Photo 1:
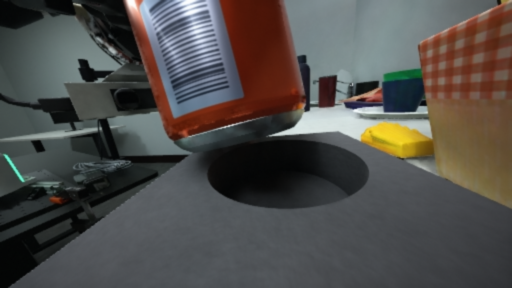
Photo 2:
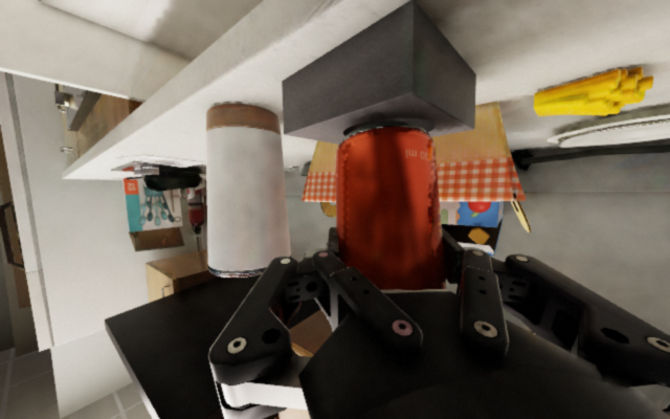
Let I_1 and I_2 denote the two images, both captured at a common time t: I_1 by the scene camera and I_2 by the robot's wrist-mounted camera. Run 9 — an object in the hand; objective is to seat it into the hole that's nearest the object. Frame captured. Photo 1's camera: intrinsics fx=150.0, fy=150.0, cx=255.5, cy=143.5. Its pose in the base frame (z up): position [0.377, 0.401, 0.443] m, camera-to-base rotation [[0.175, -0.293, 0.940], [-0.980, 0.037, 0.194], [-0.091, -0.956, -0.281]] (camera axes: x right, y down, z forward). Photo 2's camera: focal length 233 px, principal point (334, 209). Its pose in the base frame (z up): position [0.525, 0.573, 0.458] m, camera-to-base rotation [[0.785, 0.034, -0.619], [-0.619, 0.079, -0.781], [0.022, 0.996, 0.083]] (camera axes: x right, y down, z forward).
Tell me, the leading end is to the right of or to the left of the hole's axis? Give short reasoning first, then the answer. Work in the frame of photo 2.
Leading end at (382, 139), hole at (387, 131)
Gap along the axis ≈ 9.6 mm
Pushed straight in, it lands at (382, 125)
Its miss has a component of 5.0 px to the left
Scale that way ≈ 1.4 px/mm
Offset = 5.0 / 1.4 = 3.6 mm
So: Left
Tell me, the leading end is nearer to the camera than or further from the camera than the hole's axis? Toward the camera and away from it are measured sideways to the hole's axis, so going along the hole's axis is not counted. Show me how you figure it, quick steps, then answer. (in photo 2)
Photo 2: leading end at (382, 139), hole at (387, 131)
Photo 1: leading end at (244, 138), hole at (281, 158)
Let g be the gap along the axis, d the offset away from photo 2's camera, and s the offset to the right in photo 2
s ≈ -3.6 mm
In photo 2 it looks 5.2 mm out along the axis: 0.97 g + 0.23 d = 5.2
In photo 1 it looks -17.8 mm across the axis (right is positive): 0.88 d + 0.47 s = -17.8
Solving: g = 9.7 mm, d = -18.3 mm
So: Nearer
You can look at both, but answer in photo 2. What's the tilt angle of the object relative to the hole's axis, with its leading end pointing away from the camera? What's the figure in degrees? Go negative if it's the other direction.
+13
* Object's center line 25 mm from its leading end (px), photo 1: (231, 89)
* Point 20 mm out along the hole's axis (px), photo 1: (278, 116)
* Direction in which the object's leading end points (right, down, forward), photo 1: [0.25, 0.96, 0.11]
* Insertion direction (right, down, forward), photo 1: [0.09, 0.96, 0.28]
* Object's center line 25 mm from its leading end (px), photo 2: (384, 174)
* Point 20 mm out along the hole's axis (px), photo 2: (387, 158)
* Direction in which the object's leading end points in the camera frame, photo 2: [-0.02, -0.99, 0.15]
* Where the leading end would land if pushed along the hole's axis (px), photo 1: (246, 155)
